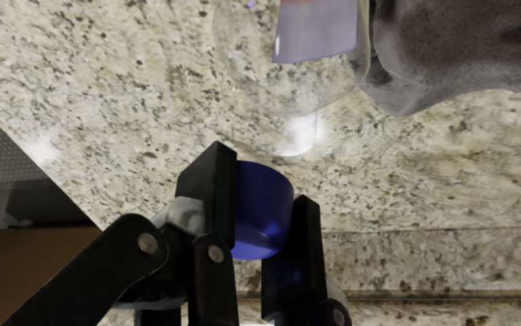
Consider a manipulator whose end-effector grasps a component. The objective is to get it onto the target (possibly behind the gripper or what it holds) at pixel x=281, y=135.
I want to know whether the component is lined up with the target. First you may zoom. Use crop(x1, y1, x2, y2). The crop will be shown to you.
crop(150, 60, 400, 310)
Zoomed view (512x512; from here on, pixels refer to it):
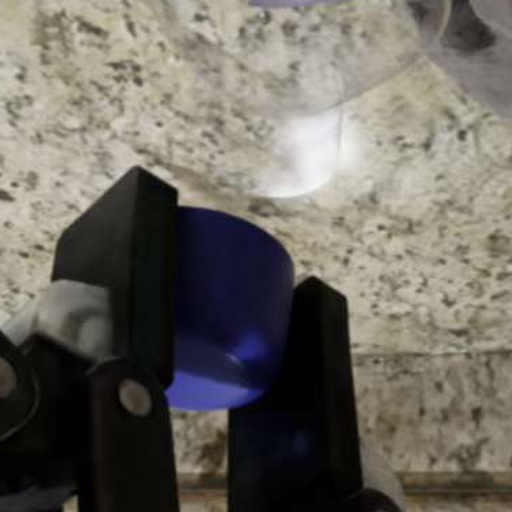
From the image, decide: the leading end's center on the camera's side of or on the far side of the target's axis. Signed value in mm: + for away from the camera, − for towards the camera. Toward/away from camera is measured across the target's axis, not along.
-6.6
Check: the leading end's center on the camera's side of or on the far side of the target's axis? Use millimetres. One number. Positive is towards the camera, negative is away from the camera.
6.6
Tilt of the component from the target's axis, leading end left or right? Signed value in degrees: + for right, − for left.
0.7
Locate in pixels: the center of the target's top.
(268, 154)
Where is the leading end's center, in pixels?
(198, 263)
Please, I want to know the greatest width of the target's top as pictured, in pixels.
141
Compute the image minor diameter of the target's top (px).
89
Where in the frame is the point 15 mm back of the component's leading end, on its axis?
(183, 344)
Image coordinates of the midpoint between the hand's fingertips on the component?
(206, 261)
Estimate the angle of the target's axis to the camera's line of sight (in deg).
50.8
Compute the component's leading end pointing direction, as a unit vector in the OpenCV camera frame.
[0.14, -0.80, 0.59]
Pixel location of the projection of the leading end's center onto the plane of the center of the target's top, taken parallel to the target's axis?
(221, 123)
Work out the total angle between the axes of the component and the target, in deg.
0.7
